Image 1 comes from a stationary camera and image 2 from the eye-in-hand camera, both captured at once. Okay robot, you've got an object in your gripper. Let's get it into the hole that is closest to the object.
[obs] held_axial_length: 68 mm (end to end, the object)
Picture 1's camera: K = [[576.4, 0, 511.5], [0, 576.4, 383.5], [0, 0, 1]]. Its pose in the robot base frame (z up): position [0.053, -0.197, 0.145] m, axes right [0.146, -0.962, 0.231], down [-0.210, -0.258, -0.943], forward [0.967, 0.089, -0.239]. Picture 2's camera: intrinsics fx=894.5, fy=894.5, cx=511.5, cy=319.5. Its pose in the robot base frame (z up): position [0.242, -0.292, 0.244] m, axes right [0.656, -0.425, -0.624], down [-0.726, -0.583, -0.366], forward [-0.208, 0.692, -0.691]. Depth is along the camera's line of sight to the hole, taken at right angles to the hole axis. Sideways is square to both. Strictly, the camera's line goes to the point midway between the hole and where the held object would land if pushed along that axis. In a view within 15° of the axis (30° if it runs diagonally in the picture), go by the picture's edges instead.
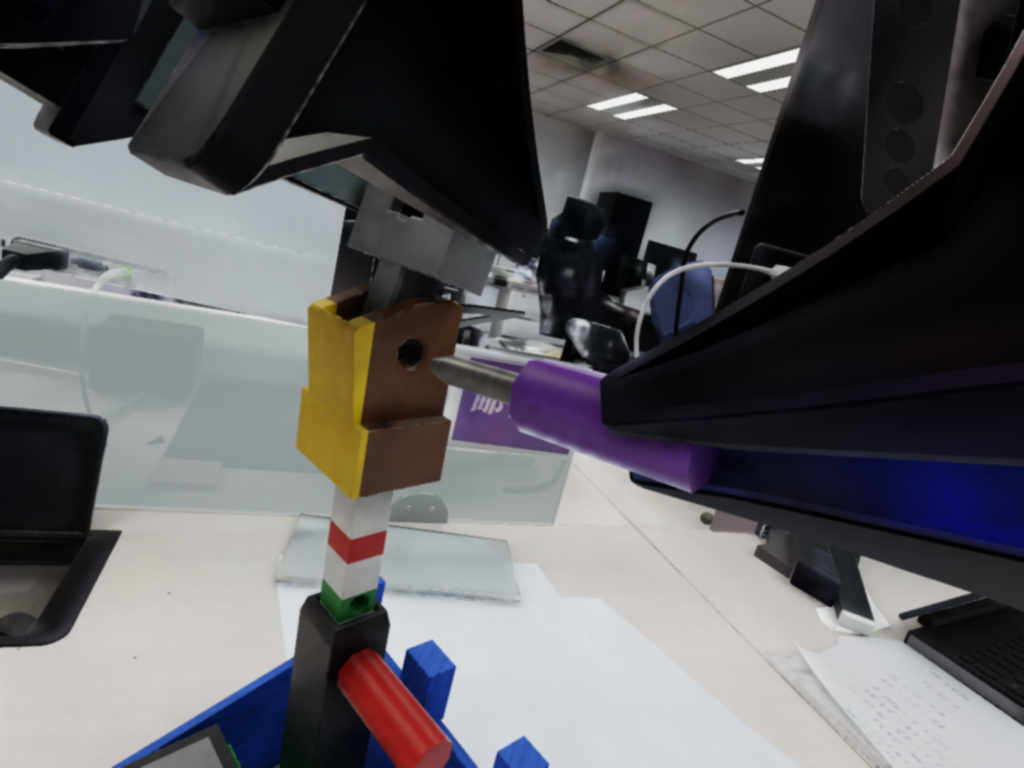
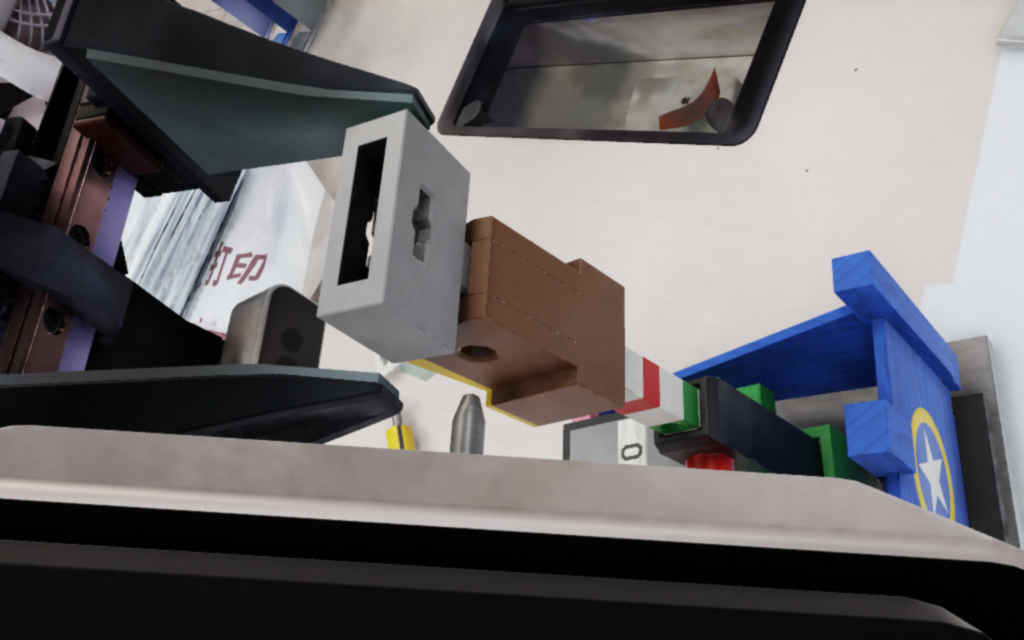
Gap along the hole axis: 10.1 mm
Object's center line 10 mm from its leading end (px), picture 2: (467, 439)
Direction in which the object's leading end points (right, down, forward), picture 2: [0.05, -0.83, 0.55]

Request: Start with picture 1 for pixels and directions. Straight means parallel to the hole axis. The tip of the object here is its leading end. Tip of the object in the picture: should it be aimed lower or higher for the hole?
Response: higher
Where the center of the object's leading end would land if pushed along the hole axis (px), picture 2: (474, 353)

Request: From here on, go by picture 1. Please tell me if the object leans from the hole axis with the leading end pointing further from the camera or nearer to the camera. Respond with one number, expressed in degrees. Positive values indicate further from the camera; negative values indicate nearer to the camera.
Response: -3

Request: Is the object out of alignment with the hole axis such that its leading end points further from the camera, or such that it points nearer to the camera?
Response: Nearer
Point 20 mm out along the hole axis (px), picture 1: (461, 380)
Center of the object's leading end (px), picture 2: (471, 396)
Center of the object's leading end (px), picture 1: (434, 364)
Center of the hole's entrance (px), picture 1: (412, 353)

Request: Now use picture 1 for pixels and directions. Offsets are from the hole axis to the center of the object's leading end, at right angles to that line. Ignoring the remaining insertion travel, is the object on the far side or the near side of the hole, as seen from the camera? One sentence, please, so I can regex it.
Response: It is on the near side.

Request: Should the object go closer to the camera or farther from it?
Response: Farther
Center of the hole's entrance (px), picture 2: (477, 353)
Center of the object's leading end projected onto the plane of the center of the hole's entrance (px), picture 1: (410, 352)
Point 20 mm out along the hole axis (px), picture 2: (471, 441)

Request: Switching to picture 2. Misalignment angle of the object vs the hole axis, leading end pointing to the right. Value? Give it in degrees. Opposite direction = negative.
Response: 0
